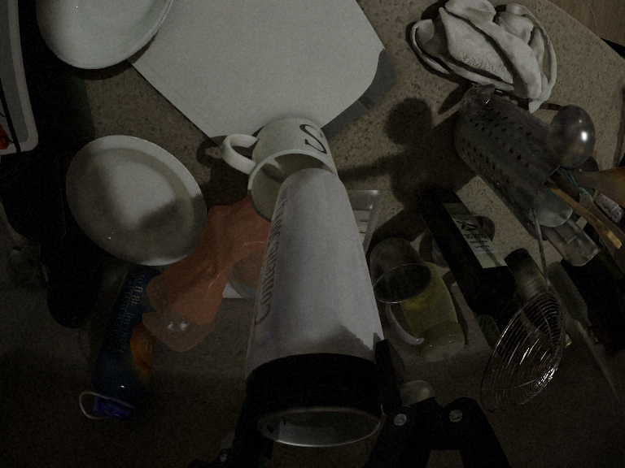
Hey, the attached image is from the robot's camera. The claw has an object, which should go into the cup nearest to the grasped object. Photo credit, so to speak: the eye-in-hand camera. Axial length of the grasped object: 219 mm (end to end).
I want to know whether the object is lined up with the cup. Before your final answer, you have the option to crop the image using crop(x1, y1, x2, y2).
crop(140, 70, 500, 430)
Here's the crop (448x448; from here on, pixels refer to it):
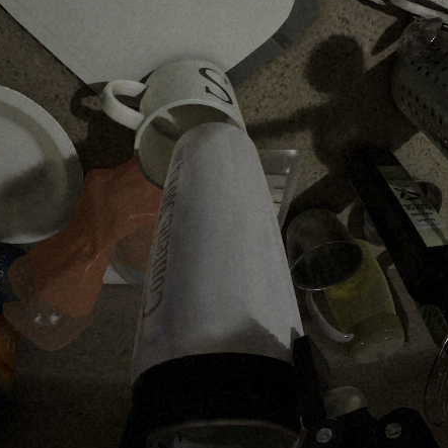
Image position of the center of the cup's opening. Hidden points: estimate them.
(192, 152)
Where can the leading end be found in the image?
(215, 162)
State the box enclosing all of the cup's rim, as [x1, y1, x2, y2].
[138, 104, 244, 193]
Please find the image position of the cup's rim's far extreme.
(198, 192)
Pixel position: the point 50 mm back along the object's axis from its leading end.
(215, 195)
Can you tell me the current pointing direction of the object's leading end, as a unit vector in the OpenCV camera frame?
[-0.01, -0.55, 0.83]
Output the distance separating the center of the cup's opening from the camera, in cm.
29.7 cm
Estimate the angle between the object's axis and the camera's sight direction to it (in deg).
27°
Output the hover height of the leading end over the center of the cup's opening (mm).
8.1 mm
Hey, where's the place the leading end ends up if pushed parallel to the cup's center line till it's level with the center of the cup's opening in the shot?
(214, 156)
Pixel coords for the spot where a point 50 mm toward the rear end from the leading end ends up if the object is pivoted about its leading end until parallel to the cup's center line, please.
(222, 203)
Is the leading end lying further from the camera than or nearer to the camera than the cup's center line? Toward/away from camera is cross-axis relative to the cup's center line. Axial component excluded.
Further
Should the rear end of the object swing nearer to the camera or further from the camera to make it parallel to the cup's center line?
Further
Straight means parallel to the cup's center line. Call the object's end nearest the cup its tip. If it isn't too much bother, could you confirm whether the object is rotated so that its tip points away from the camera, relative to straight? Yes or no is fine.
Yes
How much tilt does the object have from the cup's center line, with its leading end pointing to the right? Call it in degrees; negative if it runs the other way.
4
